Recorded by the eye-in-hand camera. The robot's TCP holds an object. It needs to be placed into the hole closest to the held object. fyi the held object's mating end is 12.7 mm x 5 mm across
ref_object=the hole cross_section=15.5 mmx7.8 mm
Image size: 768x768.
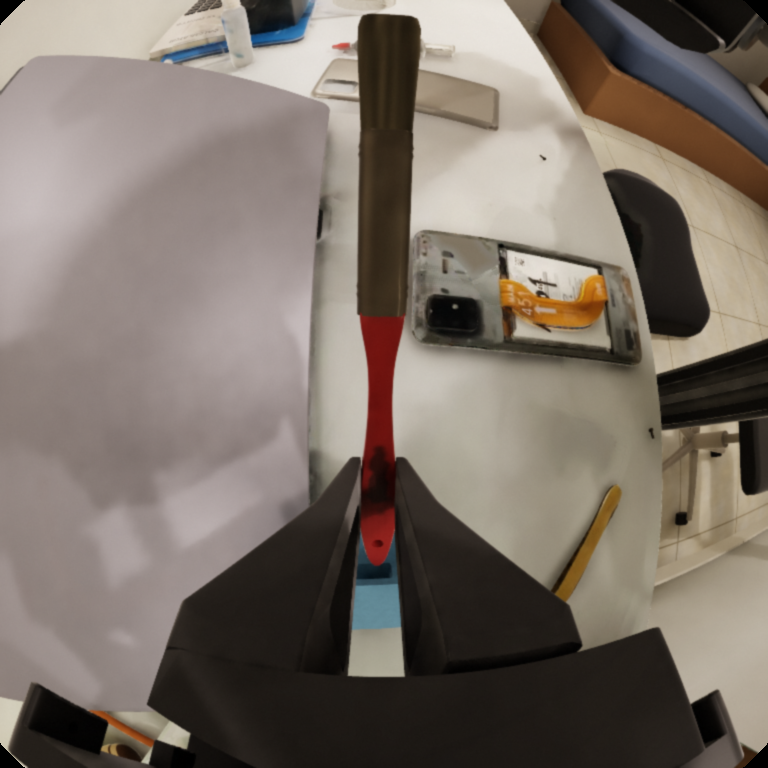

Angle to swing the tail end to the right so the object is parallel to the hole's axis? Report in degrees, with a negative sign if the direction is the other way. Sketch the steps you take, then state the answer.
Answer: Leading end at (376, 561)
50 mm back along its center line: (378, 463)
If it were straight, that would be at (382, 461)
The difference has a component of 3.9 px to the left
At about 3.27 px/mm, that's 3.9 / 3.27 = 1.2 mm
Its tail end leans asin(1.2 / 50) = 1° that way, so its leading end points to the right
Answer: 1
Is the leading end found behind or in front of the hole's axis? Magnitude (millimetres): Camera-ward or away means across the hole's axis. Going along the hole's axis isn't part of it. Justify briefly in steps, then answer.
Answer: Leading end at (376, 561), hole at (372, 571)
Gap along the axis ≈ 2.3 mm
Pushed straight in, it lands at (376, 565)
Its miss has a component of 6.1 px away from the viewer
Scale that way ≈ 1.96 px/mm
Offset = 6.1 / 1.96 = 3.1 mm
Answer: behind, 3.1 mm
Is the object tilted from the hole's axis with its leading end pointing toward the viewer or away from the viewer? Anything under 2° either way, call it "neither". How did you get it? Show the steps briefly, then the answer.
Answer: Leading end at (376, 561)
50 mm back along its center line: (378, 463)
If it were straight, that would be at (382, 461)
The difference has a component of 2.2 px toward the viewer
At about 1.92 px/mm, that's 2.2 / 1.92 = 1.1 mm
Its tail end leans asin(1.1 / 50) = 1° that way, so its leading end points away from the viewer
Answer: neither
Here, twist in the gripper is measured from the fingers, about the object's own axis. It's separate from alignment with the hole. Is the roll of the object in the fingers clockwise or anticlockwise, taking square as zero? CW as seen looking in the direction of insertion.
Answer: anticlockwise
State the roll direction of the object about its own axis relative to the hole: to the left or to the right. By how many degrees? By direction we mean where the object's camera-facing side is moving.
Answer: left, 2°
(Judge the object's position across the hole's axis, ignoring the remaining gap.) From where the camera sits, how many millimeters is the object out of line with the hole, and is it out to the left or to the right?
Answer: 1.6 mm, to the right
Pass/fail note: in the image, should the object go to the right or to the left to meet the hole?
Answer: To the left
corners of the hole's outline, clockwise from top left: (351, 563), (390, 562), (393, 577), (352, 579)
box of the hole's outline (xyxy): [351, 562, 393, 579]
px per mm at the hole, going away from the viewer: 2.0
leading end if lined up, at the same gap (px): (372, 567)
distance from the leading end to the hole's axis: 3.5 mm
